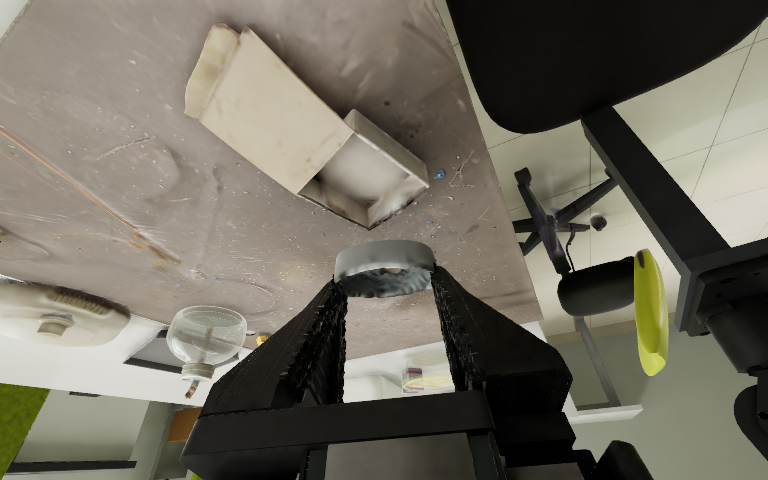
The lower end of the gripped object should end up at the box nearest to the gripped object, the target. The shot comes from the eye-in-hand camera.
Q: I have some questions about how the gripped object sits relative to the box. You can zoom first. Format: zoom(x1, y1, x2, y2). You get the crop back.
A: zoom(240, 110, 490, 360)
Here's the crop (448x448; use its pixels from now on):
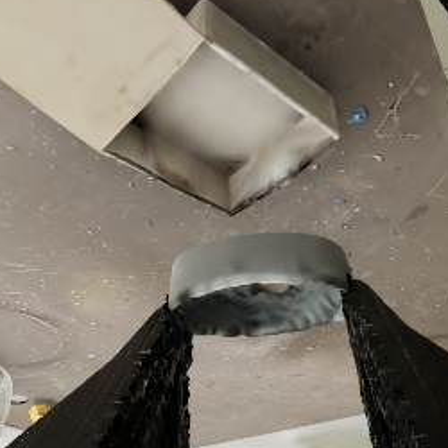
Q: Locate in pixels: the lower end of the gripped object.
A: [261, 266]
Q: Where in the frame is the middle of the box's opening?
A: [219, 142]
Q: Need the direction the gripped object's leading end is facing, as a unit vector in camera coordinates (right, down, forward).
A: [-0.09, -0.91, 0.40]
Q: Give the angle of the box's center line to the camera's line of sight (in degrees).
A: 45°
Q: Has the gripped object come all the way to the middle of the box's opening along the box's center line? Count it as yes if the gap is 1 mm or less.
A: No
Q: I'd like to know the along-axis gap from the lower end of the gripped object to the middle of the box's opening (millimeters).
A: 39 mm
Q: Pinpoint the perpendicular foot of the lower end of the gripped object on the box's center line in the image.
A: [220, 251]
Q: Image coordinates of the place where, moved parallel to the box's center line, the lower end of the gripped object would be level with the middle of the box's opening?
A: [254, 159]
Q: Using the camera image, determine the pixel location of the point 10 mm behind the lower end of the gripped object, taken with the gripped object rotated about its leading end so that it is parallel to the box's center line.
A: [263, 298]
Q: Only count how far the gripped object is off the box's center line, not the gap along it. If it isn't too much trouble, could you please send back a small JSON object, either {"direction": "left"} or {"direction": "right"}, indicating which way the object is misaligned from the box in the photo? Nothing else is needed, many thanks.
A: {"direction": "right"}
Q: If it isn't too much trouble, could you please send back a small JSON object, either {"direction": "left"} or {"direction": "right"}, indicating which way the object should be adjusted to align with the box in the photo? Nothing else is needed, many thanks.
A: {"direction": "left"}
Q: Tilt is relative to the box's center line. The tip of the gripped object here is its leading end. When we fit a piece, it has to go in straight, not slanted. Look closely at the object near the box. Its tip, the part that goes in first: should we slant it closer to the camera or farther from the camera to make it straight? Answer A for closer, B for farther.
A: B
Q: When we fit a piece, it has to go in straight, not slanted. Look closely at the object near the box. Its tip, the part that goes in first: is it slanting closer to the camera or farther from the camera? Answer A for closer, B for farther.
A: A
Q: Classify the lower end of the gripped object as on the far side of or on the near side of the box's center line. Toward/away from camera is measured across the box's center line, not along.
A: Far side
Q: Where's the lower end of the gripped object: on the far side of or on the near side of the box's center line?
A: Far side
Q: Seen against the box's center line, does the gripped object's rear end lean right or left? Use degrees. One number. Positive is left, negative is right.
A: -2
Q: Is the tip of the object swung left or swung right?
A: It's swung left.
